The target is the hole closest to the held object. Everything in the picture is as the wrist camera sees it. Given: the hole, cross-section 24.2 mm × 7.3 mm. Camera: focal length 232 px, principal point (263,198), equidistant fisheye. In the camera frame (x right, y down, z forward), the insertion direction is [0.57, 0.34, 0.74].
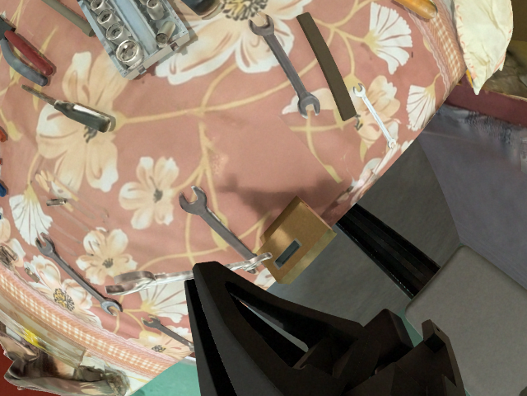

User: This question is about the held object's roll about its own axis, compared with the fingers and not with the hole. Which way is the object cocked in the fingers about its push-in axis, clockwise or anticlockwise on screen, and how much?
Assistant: clockwise, 16°

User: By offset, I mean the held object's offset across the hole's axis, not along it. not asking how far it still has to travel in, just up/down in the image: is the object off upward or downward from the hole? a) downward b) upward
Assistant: a

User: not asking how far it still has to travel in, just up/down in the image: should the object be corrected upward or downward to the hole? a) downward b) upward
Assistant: b

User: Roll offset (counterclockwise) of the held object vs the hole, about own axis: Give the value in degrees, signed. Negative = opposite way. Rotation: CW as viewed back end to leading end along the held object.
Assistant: -16

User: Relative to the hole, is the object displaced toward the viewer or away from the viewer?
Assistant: Toward the viewer

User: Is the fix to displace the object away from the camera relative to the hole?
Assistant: Yes

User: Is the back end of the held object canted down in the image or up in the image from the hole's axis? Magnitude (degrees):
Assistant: Down, 14°

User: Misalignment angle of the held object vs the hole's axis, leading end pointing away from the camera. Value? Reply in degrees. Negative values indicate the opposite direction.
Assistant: 6

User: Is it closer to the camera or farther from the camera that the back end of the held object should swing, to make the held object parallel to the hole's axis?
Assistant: Farther

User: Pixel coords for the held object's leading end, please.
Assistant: (265,260)

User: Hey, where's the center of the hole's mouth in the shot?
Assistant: (287,254)

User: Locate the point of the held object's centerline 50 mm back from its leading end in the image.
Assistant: (210,271)

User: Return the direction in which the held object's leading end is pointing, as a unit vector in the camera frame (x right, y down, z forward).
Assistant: [0.53, 0.10, 0.84]

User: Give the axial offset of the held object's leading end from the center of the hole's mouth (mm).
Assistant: 32 mm

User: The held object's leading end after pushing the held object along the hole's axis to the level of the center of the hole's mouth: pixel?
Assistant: (288,265)
